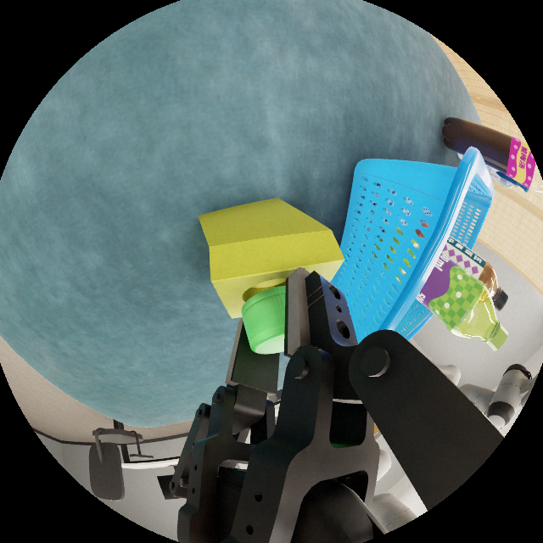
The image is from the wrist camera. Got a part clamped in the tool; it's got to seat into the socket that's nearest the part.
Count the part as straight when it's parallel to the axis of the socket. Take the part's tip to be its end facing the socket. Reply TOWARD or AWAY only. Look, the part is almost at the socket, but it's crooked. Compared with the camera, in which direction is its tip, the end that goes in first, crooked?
AWAY

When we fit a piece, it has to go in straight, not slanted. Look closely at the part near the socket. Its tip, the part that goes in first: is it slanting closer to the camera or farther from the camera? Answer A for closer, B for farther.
B

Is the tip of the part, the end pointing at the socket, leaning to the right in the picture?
No

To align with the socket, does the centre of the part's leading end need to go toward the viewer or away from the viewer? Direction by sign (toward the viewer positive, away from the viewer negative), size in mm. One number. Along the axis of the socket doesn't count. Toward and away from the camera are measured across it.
-11.1

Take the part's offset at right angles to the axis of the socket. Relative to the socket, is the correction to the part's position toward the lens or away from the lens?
Away from the lens

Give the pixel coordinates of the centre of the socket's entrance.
(272, 293)

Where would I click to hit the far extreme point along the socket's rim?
(274, 302)

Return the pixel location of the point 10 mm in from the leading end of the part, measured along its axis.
(280, 325)

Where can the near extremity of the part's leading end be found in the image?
(270, 287)

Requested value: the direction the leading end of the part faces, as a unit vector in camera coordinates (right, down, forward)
[-0.25, -0.76, 0.59]

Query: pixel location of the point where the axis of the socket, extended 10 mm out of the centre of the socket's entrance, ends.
(276, 311)

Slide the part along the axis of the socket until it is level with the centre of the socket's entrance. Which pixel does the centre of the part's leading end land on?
(270, 284)
